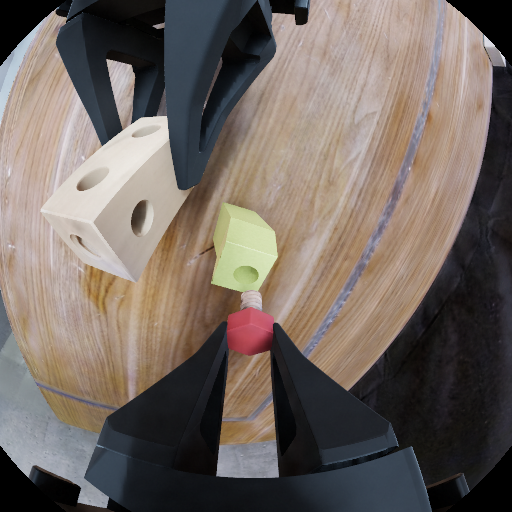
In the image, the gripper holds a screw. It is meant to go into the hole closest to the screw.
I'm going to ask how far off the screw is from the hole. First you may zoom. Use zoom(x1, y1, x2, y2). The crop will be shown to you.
zoom(170, 230, 300, 360)
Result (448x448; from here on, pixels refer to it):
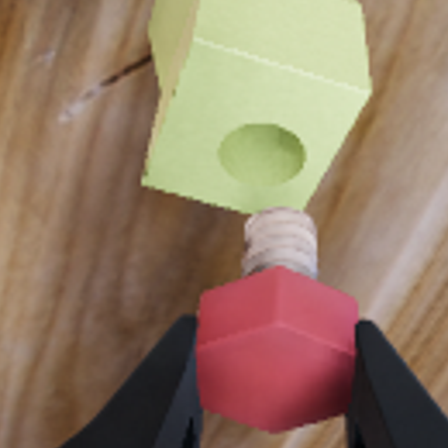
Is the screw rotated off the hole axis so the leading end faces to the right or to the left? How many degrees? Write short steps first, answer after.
Leading end at (281,230)
30 mm back along its center line: (276,367)
If it were straight, that would be at (276,383)
The difference has a component of 0.8 px to the left
At about 7.0 px/mm, that's 0.8 / 7.0 = 0.1 mm
Its rear end leans asin(0.1 / 30) = 0° that way
=> 0°
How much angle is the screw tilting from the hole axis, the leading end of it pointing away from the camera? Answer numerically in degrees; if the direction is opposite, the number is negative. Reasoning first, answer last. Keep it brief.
If it were straight, the screw would be seen about 49° from end-on
It's seen about 41° from end-on
Its rear end leans 49 - 41 = 8° nearer to the camera, so its leading end points further from the camera
=> 8
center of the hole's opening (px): (262,155)
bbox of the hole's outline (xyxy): [218, 122, 306, 186]
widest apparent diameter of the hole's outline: 88 px
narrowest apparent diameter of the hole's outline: 63 px
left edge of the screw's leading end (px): (245,228)
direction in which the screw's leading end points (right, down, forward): [0.00, -0.51, 0.86]
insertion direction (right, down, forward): [0.01, -0.62, 0.78]
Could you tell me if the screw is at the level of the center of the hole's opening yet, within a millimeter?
no
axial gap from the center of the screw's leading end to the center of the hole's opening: 18.6 mm
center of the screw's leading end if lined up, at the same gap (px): (257,230)
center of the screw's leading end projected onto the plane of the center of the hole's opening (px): (283,155)
